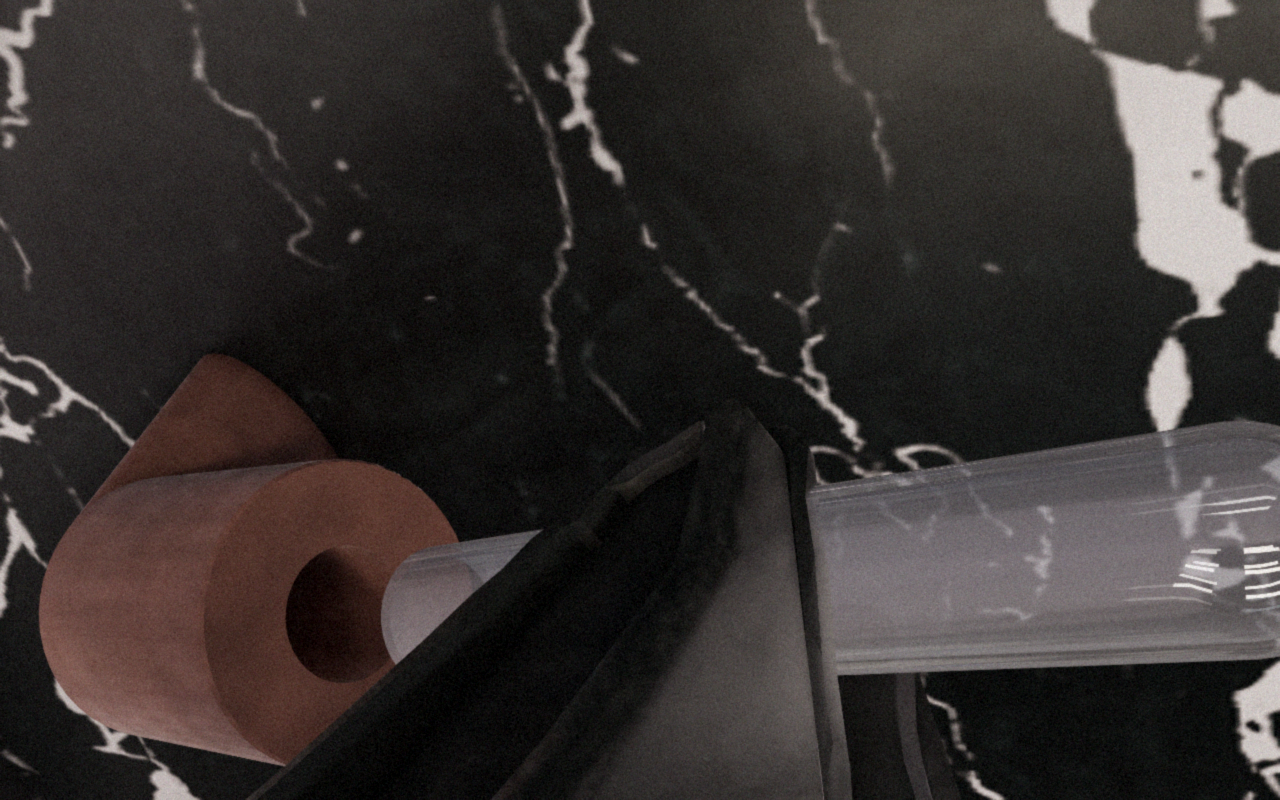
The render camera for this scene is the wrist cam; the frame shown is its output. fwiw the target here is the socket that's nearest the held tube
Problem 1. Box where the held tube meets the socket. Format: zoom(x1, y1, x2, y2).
zoom(110, 360, 550, 800)
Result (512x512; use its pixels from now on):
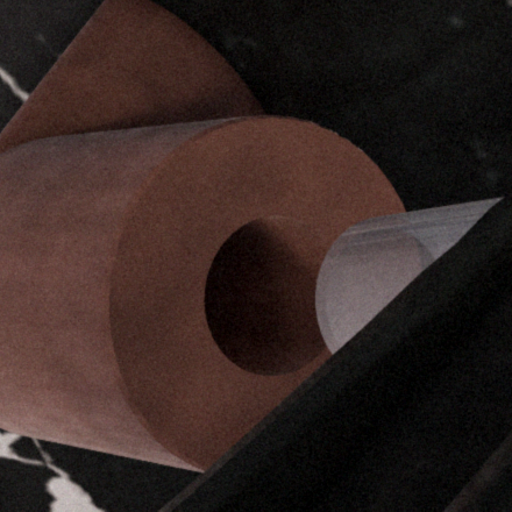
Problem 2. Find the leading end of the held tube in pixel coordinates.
(387, 299)
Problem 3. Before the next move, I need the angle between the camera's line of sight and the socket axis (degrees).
31°
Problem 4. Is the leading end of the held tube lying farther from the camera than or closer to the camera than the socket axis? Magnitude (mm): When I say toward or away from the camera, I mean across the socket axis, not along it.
closer, 1.9 mm
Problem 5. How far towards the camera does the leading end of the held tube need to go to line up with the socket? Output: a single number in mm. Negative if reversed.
-1.9
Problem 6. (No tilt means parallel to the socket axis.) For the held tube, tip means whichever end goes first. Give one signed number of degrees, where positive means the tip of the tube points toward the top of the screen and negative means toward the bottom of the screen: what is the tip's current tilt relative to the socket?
-5
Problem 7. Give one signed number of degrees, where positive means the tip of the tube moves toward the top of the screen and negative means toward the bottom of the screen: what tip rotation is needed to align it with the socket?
5
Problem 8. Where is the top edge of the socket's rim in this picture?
(282, 215)
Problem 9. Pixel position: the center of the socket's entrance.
(276, 295)
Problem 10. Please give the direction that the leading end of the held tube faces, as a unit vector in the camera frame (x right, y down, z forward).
[-0.66, 0.16, 0.74]
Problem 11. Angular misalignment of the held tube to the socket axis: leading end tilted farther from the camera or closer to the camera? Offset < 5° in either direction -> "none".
none
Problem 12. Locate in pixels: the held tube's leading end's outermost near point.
(315, 296)
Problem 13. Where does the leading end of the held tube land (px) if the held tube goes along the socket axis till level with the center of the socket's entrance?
(255, 293)
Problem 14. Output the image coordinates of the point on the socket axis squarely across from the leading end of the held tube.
(409, 301)
